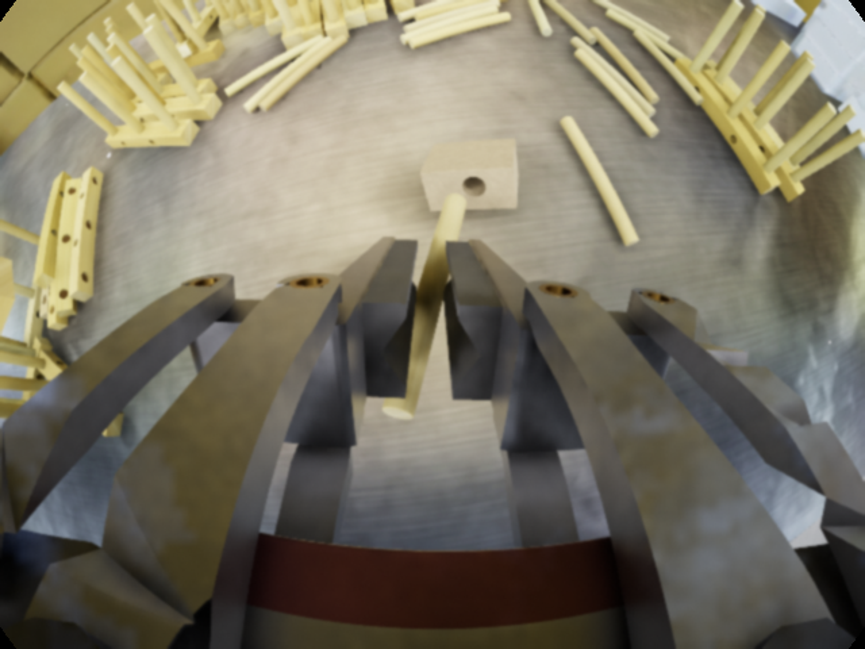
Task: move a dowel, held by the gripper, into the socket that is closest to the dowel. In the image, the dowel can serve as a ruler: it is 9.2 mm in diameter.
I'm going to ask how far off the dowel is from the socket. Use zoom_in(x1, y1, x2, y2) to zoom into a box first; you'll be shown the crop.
zoom_in(390, 130, 540, 280)
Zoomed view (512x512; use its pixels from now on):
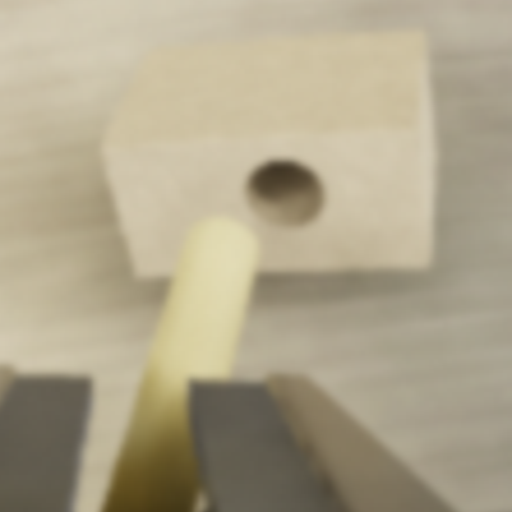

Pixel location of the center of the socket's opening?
[285, 194]

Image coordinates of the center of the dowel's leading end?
[223, 244]

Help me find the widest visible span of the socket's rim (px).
81 px

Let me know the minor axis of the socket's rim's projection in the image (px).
66 px

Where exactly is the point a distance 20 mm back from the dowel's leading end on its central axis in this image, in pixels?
[193, 351]

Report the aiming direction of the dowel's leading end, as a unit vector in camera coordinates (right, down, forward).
[0.21, -0.83, 0.52]

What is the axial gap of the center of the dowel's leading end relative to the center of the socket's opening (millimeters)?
21.4 mm

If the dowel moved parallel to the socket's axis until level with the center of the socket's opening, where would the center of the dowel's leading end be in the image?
[247, 159]

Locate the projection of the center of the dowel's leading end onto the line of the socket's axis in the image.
[265, 282]

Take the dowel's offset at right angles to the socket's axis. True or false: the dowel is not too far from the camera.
True

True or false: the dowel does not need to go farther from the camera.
False

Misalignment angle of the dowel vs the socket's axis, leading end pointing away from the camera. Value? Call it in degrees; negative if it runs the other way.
-4

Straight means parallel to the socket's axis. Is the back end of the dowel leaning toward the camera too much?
No
